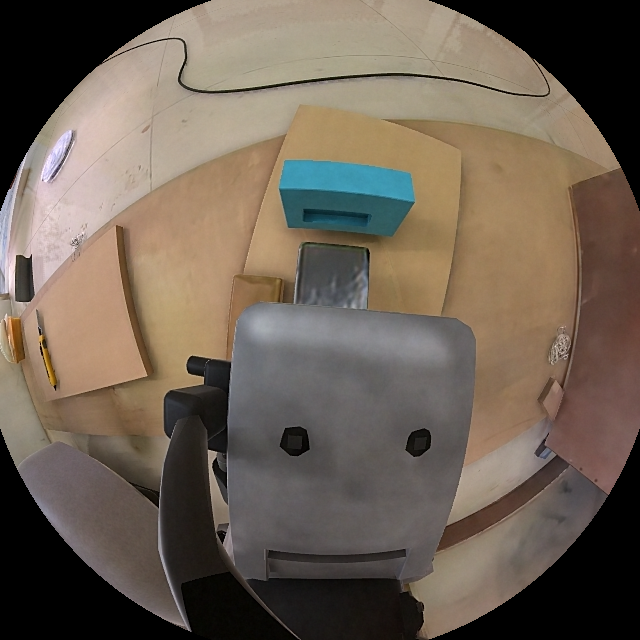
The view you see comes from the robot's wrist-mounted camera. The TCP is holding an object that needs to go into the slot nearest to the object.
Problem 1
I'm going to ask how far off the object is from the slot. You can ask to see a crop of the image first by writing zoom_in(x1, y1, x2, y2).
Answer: zoom_in(270, 180, 430, 340)
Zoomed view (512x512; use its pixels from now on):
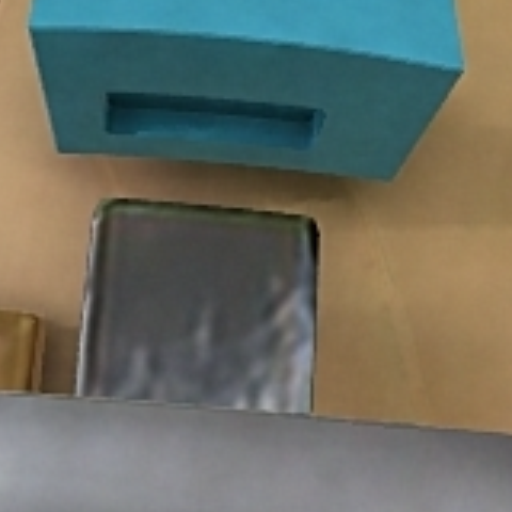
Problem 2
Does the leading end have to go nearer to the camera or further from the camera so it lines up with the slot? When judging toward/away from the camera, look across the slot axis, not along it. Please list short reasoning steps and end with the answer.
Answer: Leading end at (206, 215), slot at (211, 120)
Gap along the axis ≈ 32.9 mm
Pushed straight in, it lands at (211, 113)
Its miss has a component of 7.2 px nearer to the camera
Scale that way ≈ 1.84 px/mm
Offset = 7.2 / 1.84 = 3.9 mm
Final answer: further
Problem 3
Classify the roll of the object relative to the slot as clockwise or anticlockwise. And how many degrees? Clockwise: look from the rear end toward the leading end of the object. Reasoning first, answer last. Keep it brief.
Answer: Across its leading end, its midline runs from (100, 207) to (310, 226)
Matched to the slot, that would run from (100, 207) to (310, 226)
So it's rolled about 0°
Final answer: 0°
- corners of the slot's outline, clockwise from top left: (99, 91), (328, 110), (311, 151), (104, 134)
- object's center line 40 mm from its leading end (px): (195, 360)
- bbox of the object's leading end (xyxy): [98, 194, 317, 237]
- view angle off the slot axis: 57°
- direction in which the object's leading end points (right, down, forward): [0.08, -0.99, 0.07]
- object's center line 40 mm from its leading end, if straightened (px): (198, 359)
